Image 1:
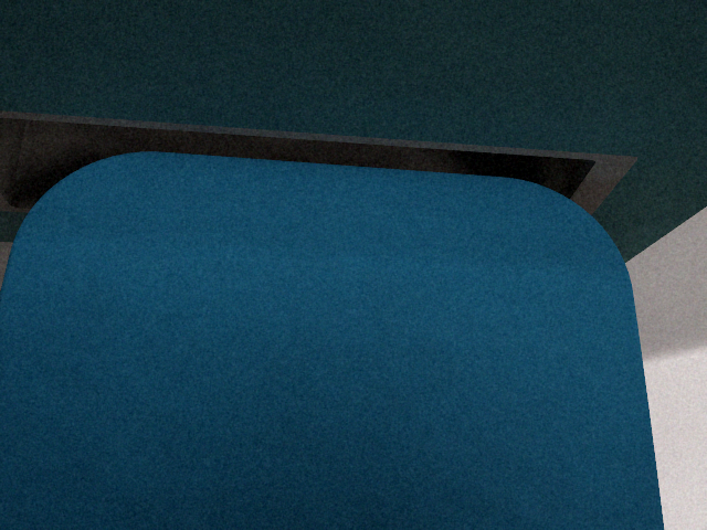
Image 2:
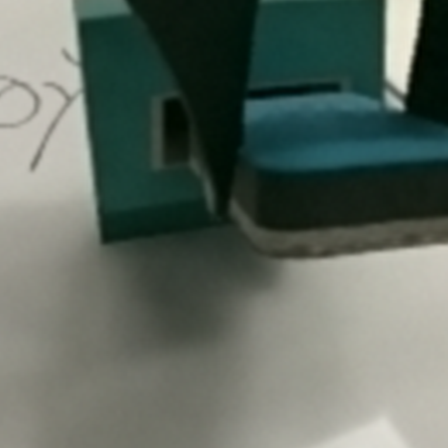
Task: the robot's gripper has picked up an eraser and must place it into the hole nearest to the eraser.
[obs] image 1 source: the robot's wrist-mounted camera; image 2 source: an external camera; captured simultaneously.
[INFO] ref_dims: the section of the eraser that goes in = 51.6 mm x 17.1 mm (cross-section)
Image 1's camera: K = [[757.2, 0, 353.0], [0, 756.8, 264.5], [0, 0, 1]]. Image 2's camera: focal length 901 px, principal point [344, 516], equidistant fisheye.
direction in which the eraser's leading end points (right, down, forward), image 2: [-0.29, -0.51, 0.81]
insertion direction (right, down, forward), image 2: [-0.30, -0.64, 0.71]
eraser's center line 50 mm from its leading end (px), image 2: [316, 152]
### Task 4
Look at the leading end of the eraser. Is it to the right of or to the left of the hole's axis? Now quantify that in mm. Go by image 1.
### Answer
right, 4.6 mm
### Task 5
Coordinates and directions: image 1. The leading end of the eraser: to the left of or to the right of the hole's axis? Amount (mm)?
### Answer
right, 4.6 mm
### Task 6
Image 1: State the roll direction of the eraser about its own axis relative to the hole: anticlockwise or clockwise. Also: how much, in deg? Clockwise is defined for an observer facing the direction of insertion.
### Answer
0 degrees
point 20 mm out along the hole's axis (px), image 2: [269, 141]
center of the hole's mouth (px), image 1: [280, 187]
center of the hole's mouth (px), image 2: [254, 121]
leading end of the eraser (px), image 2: [270, 127]
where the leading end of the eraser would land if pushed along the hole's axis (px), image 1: [329, 198]
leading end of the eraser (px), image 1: [329, 207]
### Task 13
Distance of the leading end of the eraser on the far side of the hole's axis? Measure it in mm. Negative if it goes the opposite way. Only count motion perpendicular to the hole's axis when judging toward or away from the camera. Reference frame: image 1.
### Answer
2.0
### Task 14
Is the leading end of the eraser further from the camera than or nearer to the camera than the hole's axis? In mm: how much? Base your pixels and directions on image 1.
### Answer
further, 2.0 mm
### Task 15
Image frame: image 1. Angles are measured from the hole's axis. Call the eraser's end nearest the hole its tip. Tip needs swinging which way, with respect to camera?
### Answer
Toward the camera.
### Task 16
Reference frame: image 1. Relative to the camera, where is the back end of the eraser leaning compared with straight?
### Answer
Toward the camera
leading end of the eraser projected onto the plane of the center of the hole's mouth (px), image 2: [269, 126]
